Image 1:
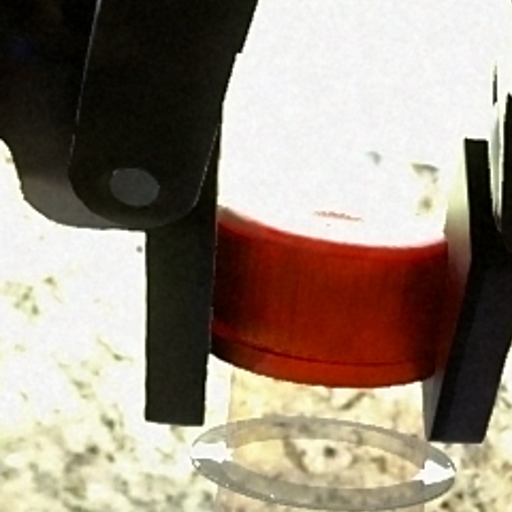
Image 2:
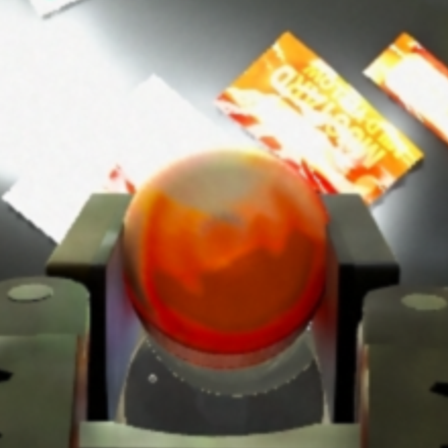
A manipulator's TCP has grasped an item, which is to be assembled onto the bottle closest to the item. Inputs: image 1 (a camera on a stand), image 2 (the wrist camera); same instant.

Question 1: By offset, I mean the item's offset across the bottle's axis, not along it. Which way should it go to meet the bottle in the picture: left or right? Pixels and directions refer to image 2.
Right

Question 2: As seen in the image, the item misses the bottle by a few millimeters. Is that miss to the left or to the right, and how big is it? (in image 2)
To the left, 2 mm

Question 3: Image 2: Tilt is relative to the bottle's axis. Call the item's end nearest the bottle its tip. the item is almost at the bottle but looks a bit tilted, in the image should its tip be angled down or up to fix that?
its tip should be angled down.

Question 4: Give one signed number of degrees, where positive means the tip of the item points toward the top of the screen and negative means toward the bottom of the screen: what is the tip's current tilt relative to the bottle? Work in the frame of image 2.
3.1

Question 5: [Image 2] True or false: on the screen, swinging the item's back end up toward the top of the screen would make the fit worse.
False
